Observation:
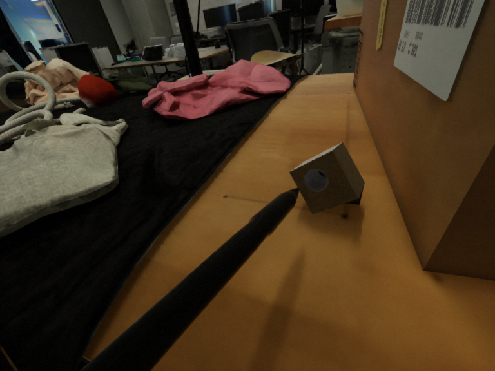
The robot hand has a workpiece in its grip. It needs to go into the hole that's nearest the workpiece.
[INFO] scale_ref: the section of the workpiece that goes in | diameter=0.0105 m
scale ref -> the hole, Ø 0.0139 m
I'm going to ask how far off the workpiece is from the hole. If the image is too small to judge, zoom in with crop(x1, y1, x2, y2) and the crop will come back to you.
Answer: crop(250, 140, 350, 240)
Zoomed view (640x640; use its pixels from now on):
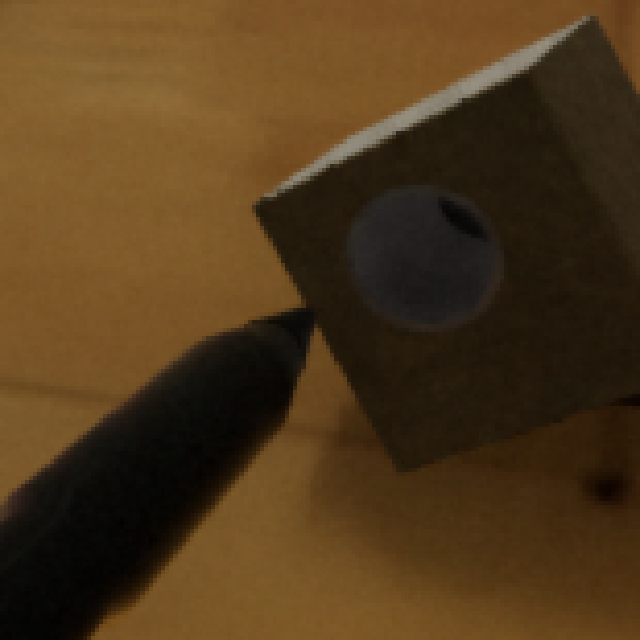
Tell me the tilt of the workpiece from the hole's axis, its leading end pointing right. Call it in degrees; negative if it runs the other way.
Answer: -1
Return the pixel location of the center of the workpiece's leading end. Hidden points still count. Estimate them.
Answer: (304, 317)
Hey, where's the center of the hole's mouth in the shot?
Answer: (422, 259)
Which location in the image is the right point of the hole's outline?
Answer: (493, 272)
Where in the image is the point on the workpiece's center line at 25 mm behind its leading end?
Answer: (198, 423)
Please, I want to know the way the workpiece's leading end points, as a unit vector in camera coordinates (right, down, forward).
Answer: [0.52, -0.32, 0.79]
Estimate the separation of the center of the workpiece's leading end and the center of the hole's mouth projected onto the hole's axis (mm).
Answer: 18.2
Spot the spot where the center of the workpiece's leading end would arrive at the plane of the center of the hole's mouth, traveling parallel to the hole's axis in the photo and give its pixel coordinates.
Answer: (366, 260)
